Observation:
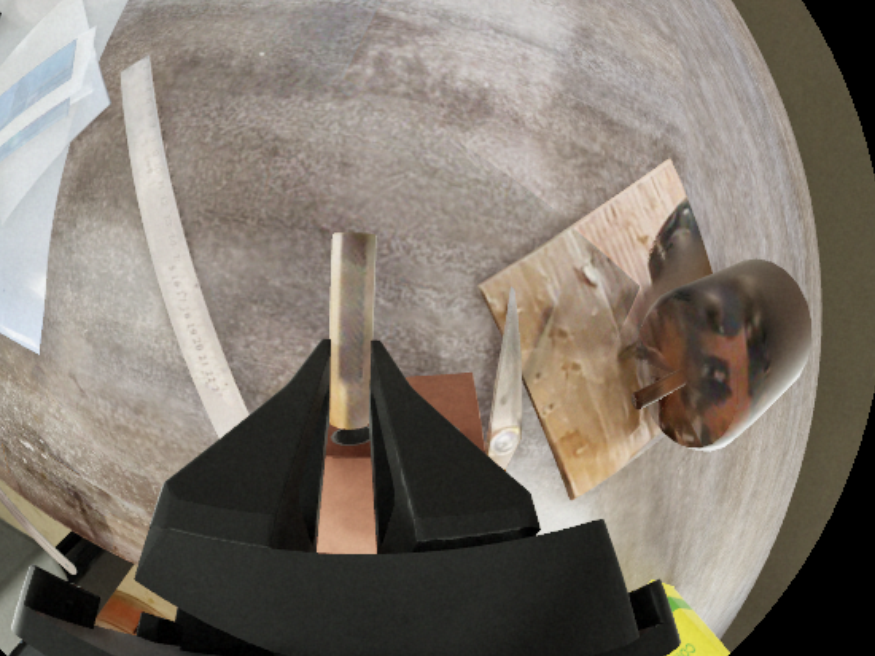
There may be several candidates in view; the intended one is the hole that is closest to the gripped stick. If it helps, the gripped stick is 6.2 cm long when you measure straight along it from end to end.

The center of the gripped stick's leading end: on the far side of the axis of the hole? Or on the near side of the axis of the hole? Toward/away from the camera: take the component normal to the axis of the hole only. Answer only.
Near side
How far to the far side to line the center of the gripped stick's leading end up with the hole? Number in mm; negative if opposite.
8
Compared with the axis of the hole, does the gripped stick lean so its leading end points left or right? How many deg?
Left, 8 degrees
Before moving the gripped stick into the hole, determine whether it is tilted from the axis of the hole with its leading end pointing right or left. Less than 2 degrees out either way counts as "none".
Left
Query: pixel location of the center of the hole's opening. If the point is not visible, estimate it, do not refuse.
[353, 435]
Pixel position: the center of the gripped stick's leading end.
[349, 421]
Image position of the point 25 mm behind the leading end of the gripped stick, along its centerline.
[350, 350]
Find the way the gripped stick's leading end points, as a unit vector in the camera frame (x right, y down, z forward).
[-0.03, 1.00, 0.04]
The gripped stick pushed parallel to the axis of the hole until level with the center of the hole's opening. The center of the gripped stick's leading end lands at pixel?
[352, 445]
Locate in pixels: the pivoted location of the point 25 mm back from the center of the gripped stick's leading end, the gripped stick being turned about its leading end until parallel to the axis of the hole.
[339, 351]
